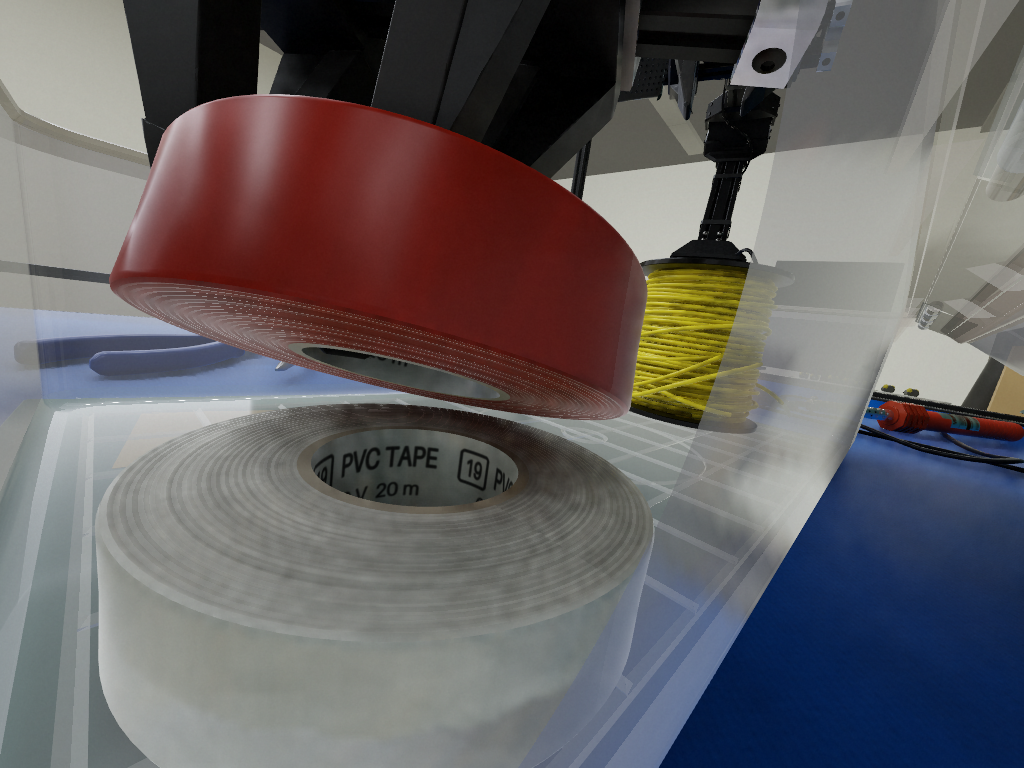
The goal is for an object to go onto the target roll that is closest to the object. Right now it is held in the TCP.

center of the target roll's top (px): (420, 458)
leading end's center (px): (406, 377)
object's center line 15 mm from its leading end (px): (426, 293)
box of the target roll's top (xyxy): [94, 402, 657, 641]
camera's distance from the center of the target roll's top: 6.7 cm
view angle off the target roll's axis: 69°
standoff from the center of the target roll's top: 12.3 mm
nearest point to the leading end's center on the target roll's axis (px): (429, 385)
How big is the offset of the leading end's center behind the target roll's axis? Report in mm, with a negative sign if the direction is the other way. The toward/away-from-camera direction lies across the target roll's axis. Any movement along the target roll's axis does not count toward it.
5.0
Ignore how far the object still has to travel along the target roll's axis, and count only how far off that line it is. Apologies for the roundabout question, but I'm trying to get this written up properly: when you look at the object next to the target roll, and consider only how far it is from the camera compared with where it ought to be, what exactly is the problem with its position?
It's too far from the camera
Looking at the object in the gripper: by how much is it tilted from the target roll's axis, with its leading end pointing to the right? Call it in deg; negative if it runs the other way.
-7
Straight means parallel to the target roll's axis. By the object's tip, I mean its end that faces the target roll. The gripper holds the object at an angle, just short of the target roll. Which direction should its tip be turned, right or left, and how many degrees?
Right, 7 degrees
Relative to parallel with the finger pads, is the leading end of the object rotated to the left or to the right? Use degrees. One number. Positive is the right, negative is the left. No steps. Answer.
6
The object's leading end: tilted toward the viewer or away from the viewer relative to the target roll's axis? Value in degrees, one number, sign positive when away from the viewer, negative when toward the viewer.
-17
